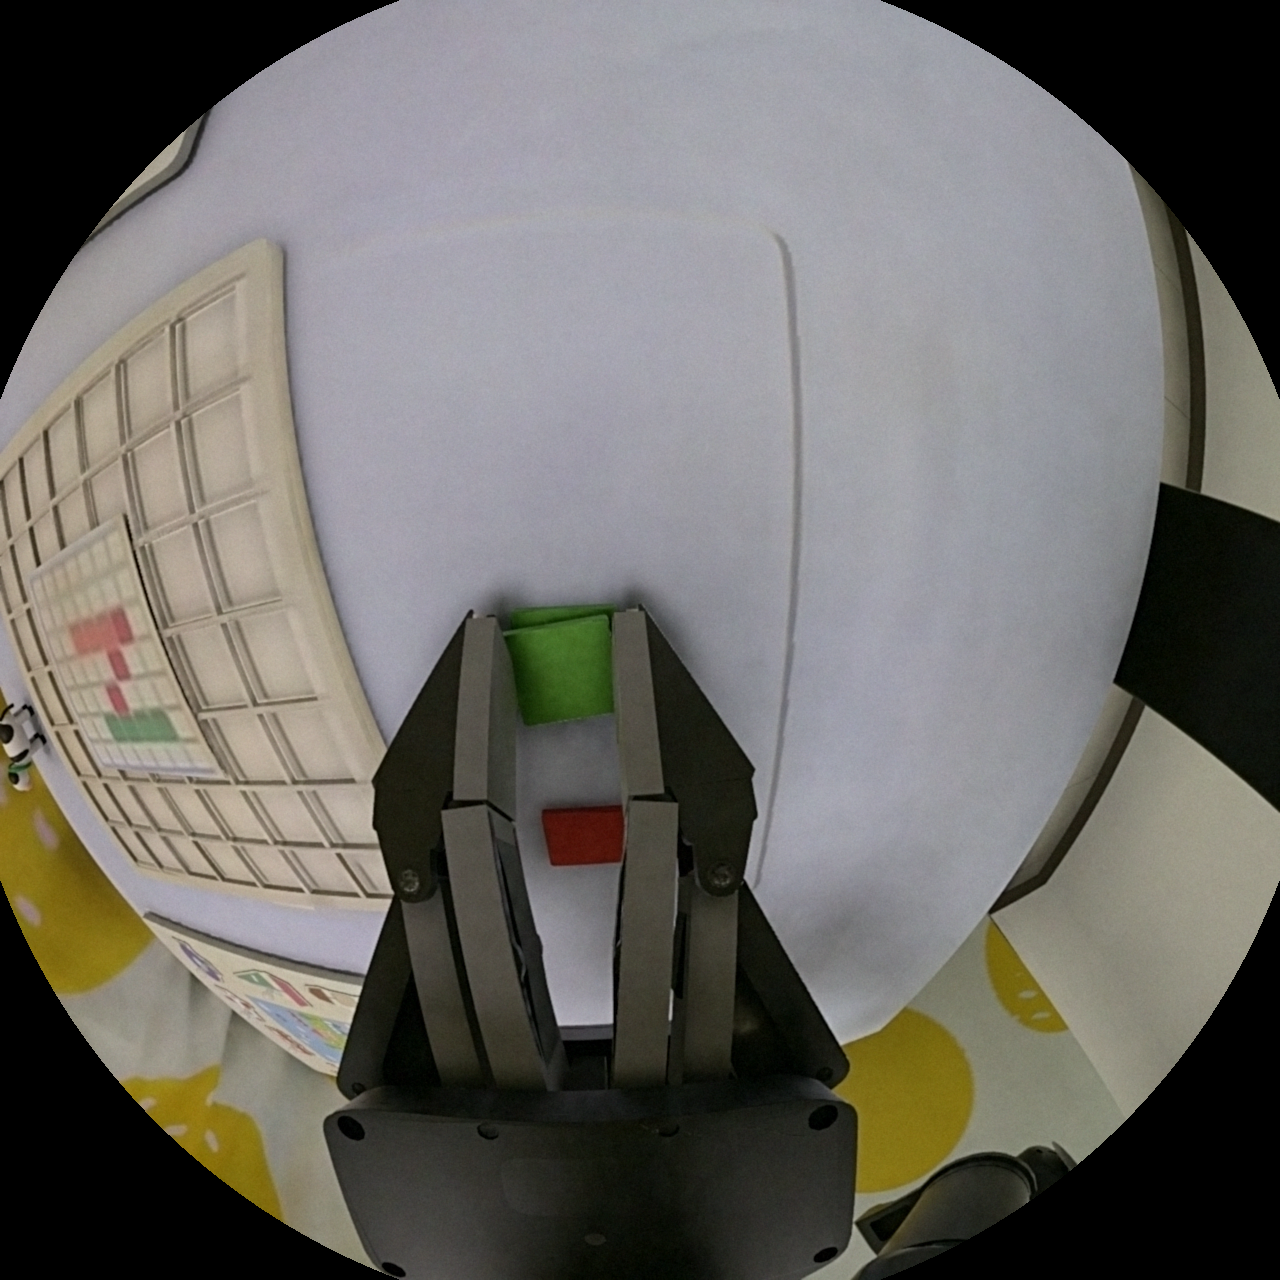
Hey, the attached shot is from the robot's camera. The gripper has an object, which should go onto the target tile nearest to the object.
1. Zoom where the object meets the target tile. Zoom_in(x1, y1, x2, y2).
zoom_in(480, 560, 680, 760)
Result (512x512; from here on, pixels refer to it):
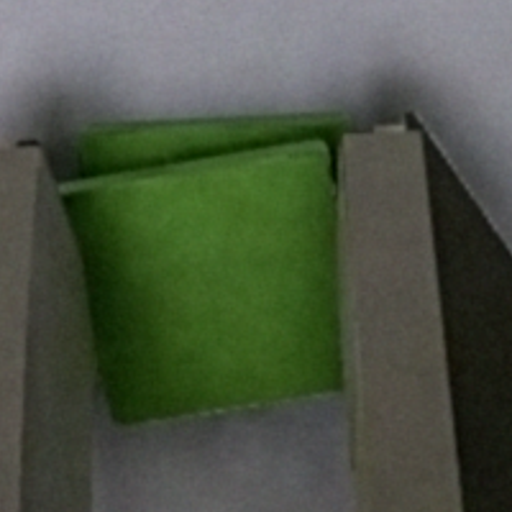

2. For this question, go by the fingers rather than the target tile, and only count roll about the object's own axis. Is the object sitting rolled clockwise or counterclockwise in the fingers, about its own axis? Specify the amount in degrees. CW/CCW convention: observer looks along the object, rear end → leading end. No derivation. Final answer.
counterclockwise, 8°

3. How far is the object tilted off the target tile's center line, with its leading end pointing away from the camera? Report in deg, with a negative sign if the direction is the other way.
-2

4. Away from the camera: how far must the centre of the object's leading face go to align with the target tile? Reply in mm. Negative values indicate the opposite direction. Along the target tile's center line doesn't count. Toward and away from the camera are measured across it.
-2.0

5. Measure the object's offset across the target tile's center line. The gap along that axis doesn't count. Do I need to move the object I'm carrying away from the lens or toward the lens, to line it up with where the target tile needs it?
I need to move it toward the lens.

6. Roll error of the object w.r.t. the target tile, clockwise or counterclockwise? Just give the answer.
counterclockwise

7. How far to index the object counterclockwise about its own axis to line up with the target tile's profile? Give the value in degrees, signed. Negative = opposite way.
-8

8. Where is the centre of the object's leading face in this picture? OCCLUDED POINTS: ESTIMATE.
(214, 282)

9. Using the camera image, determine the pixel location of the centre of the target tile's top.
(221, 252)

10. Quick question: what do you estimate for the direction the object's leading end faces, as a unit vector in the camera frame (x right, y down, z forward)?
[-0.11, -0.43, 0.90]

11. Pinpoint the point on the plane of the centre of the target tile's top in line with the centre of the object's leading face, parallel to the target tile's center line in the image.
(214, 270)

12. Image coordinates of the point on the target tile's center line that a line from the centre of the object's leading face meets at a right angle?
(220, 264)
